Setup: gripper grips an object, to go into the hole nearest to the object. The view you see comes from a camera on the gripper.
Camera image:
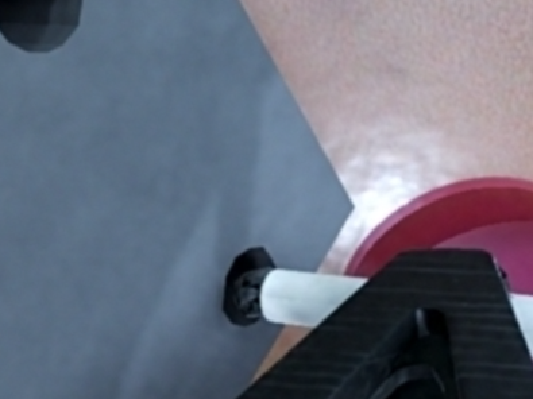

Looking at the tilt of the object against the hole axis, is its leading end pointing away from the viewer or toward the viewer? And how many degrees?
Toward, 10.4°
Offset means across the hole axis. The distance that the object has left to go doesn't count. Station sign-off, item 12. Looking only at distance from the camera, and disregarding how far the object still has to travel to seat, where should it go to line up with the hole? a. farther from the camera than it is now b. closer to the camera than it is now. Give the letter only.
a
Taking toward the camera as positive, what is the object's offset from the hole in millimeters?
5.1 mm
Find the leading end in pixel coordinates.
(235, 289)
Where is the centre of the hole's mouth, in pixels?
(251, 288)
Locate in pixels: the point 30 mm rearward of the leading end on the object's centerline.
(462, 316)
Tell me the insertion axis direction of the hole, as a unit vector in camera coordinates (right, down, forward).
[-0.76, -0.17, 0.63]
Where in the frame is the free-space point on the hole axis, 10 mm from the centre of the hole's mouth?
(310, 303)
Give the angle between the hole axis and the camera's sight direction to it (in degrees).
51.5°
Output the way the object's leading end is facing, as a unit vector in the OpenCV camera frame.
[-0.88, -0.09, 0.47]
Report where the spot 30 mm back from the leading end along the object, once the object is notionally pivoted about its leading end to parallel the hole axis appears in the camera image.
(439, 341)
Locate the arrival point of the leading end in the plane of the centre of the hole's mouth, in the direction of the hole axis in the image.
(226, 287)
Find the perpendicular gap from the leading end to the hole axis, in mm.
5.1 mm
